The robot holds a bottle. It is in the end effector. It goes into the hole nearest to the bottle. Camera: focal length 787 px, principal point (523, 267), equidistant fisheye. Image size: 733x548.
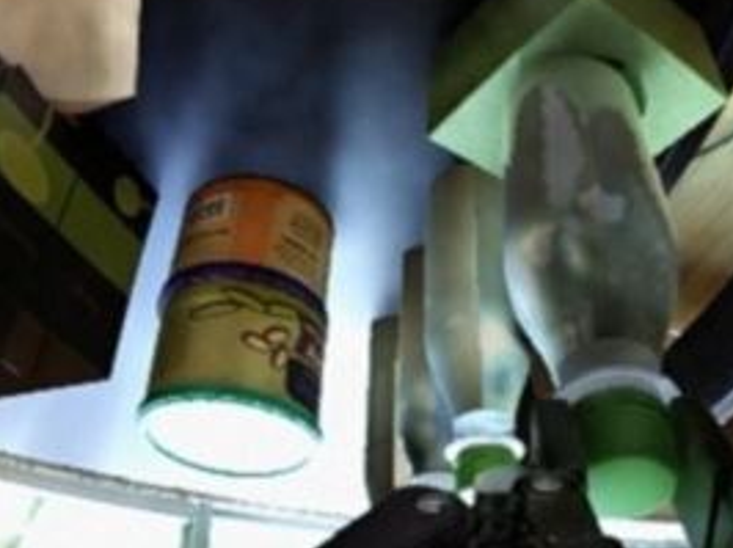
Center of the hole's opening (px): (581, 106)
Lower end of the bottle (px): (570, 116)
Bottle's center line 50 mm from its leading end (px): (581, 190)
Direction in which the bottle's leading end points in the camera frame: [-0.02, -0.62, 0.78]
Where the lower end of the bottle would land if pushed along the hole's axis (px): (568, 103)

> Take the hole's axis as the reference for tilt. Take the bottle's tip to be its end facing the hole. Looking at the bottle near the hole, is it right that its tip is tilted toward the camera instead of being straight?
No

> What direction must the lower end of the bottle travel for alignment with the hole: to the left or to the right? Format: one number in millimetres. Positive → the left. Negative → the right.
-5

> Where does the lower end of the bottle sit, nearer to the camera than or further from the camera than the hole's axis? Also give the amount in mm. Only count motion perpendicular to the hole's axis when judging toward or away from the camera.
Nearer, 3 mm

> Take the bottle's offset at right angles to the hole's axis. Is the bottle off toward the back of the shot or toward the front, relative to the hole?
Toward the front
